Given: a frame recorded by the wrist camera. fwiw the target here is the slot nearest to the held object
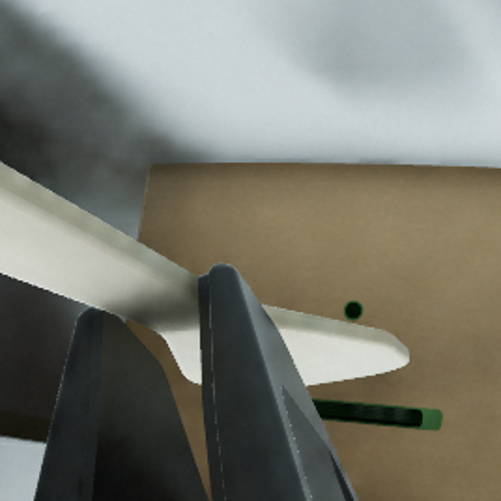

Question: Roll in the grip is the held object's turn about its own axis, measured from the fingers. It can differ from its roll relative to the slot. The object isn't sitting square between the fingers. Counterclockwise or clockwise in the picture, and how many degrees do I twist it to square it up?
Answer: Counterclockwise, 7°
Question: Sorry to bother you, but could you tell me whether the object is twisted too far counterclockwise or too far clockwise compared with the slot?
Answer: Counterclockwise
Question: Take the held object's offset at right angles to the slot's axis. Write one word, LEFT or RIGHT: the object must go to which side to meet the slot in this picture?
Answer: LEFT
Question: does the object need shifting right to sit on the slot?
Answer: no
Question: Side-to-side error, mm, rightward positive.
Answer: 3.4 mm
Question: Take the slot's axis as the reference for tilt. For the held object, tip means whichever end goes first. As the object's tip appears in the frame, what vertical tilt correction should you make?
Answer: Tip tilted down
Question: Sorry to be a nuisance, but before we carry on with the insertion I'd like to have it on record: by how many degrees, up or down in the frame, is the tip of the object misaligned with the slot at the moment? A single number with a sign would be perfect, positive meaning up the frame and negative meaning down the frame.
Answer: +2°
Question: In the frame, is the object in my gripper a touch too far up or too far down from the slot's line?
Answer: up
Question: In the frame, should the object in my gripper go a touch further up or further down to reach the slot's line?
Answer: down
